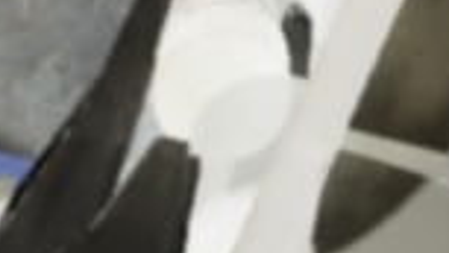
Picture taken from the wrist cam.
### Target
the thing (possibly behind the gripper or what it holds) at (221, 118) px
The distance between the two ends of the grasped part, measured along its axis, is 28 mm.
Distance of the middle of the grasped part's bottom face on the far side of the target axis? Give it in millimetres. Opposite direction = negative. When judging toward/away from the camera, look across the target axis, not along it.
+1.1
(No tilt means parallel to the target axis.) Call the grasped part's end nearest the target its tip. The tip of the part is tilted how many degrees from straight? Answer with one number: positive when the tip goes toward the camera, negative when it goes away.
+4°
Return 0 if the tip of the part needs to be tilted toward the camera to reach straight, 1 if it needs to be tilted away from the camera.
1
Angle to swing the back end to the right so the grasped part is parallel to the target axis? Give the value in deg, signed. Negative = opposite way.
0
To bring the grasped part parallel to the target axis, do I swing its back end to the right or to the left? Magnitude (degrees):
0°
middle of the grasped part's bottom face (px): (270, 143)
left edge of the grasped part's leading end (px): (188, 142)
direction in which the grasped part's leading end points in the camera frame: [-0.09, -0.42, 0.90]
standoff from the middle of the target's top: 5.8 mm
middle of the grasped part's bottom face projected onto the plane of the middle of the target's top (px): (270, 125)
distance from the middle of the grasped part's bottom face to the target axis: 8.0 mm
